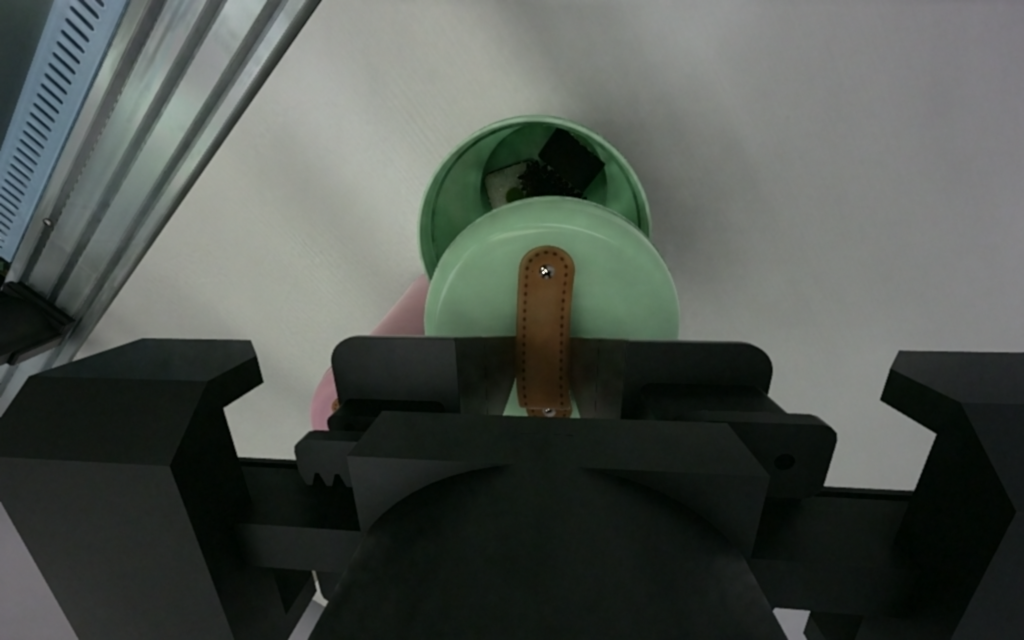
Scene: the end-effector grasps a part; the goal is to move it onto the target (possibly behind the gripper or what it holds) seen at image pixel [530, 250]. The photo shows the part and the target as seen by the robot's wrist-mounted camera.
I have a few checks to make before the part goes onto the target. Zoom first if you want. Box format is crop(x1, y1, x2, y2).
crop(290, 0, 810, 520)
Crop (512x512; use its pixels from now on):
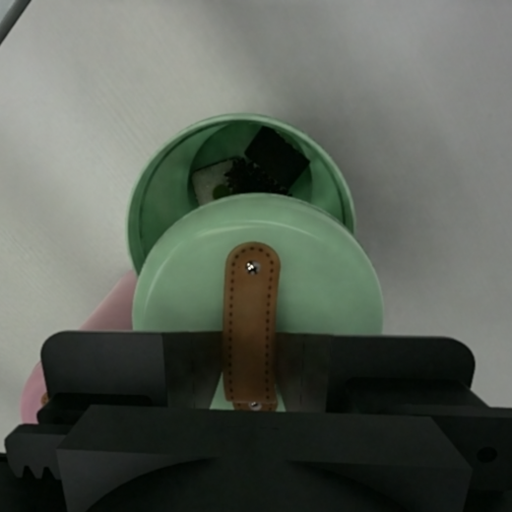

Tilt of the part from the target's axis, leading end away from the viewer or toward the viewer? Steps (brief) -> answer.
If it were straight, the part would be seen about 29° from end-on
It's seen about 26° from end-on
Its tail end leans 29 - 26 = 3° toward the viewer, so its leading end points away from the viewer
Final answer: away

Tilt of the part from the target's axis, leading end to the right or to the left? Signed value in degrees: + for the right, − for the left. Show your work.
Leading end at [253, 317]
30 mm back along its center line: [254, 350]
If it were straight, that would be at [252, 353]
The difference has a component of 1.6 px to the right
At about 2.51 px/mm, that's 1.6 / 2.51 = 0.6 mm
Its tail end leans asin(0.6 / 30) = 1° that way, so its leading end points to the left
Final answer: -1

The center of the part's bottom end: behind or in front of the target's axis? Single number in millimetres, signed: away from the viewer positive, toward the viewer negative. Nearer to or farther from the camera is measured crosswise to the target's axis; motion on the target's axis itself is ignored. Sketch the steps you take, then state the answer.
Leading end at [253, 317], target at [236, 246]
Gap along the axis ≈ 7.0 mm
Pushed straight on, it lands at [254, 310]
Its miss has a component of 61.6 px away from the viewer
Scale that way ≈ 1.97 px/mm
Offset = 61.6 / 1.97 = 31.3 mm
Final answer: 31.3

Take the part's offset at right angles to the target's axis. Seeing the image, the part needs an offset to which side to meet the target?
The left

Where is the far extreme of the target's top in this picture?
[227, 343]
